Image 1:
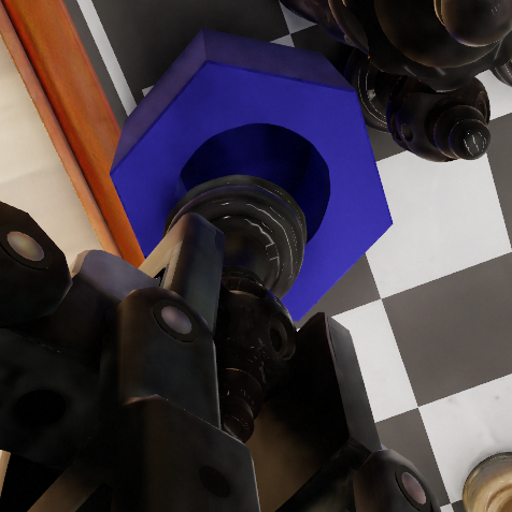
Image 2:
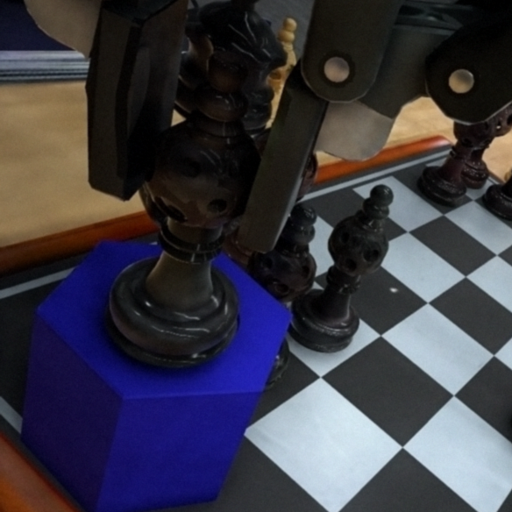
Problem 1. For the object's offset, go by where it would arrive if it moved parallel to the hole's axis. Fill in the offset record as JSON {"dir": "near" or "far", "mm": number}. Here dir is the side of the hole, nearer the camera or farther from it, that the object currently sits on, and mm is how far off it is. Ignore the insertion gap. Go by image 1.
{"dir": "far", "mm": 7}
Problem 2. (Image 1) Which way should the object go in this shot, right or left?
It should go right.
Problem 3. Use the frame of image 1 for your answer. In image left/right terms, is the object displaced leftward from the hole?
Yes
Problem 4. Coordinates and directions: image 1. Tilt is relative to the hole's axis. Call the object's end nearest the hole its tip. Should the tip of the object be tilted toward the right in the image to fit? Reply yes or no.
no
